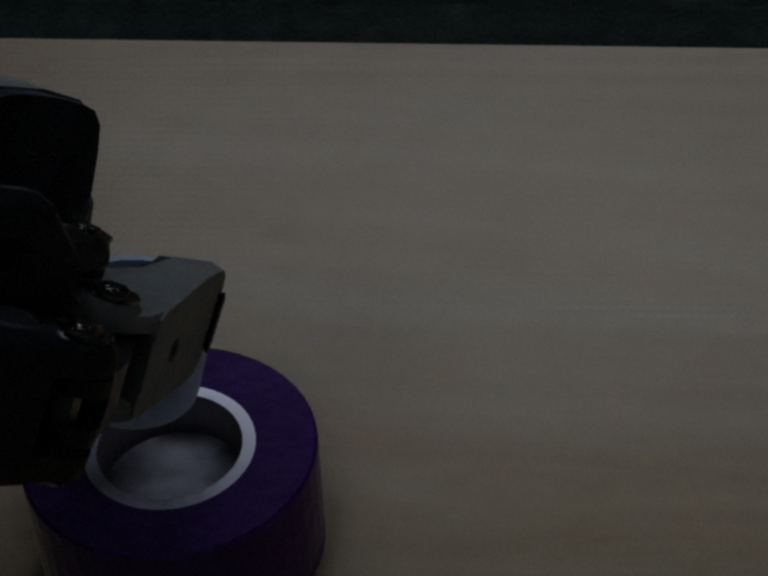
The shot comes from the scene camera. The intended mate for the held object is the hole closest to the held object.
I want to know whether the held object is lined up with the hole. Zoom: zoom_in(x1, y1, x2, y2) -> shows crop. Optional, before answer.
zoom_in(0, 250, 320, 570)
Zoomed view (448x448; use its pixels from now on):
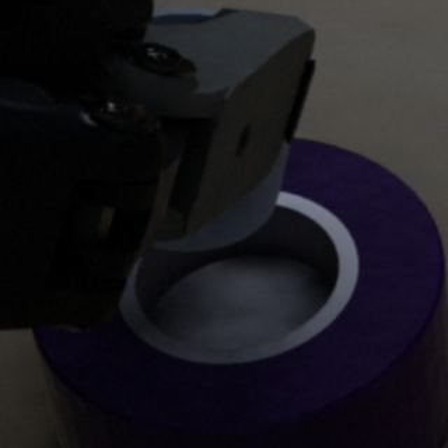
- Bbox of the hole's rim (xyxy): [135, 202, 339, 348]
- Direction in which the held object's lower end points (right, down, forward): [-0.10, 0.86, 0.50]
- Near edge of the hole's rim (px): (250, 346)
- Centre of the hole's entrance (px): (237, 273)
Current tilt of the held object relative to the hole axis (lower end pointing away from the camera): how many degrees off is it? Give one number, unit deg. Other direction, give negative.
-9
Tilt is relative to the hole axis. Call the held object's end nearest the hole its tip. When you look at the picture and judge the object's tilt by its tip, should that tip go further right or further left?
The tip should go further right.
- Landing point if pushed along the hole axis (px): (195, 261)
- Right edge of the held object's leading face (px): (275, 200)
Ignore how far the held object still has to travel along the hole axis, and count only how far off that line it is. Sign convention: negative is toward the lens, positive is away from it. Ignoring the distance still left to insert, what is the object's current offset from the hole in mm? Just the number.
4
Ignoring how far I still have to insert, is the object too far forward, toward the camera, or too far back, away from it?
It's too far back.
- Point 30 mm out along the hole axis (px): (210, 113)
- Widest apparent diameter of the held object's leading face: 183 px
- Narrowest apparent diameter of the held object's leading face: 101 px
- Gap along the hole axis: 11 mm
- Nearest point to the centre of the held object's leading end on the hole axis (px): (227, 215)
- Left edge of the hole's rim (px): (135, 291)
